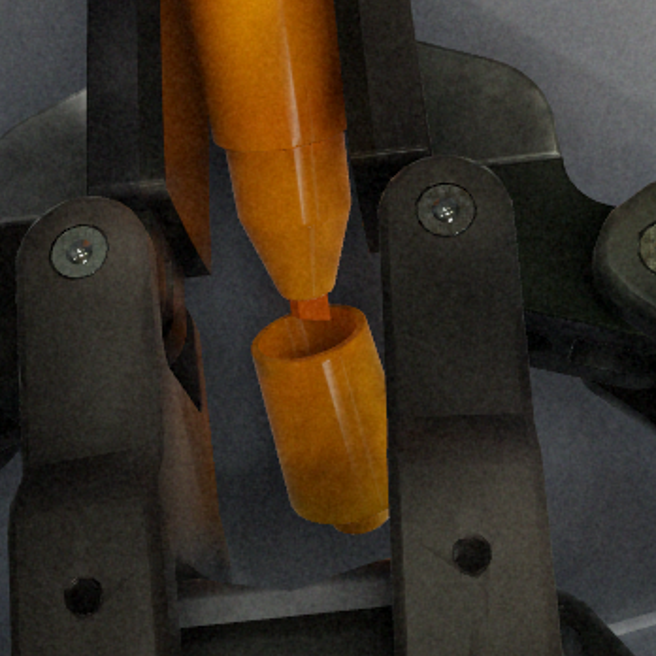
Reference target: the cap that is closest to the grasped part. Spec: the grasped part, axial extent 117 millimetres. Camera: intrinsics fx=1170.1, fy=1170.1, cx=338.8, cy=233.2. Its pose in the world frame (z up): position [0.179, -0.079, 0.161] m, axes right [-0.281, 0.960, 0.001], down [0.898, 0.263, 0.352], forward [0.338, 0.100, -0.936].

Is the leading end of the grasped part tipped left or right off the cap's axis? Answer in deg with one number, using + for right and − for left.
-7
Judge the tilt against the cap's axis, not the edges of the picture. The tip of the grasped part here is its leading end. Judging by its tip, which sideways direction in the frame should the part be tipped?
Right
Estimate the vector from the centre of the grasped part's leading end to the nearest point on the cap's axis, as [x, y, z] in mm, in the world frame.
[1.0, -2.0, -6.3]
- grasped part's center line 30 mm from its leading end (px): [281, 95]
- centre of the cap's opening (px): [308, 332]
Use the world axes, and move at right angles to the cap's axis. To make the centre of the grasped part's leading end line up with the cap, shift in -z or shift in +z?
-z
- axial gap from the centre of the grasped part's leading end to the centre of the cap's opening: 4 mm
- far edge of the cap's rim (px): [302, 311]
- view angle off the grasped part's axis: 64 deg
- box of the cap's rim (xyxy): [259, 307, 357, 359]
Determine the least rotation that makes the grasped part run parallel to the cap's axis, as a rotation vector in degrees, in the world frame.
[0, 0, 7]
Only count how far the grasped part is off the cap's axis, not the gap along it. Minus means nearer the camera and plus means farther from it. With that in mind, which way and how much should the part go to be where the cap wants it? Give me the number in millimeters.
+7 mm
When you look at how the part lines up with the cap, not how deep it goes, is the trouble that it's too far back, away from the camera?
No
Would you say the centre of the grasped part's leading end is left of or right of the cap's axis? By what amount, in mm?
right, 1 mm
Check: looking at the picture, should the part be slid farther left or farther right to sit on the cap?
Farther left
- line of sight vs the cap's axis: 64 deg
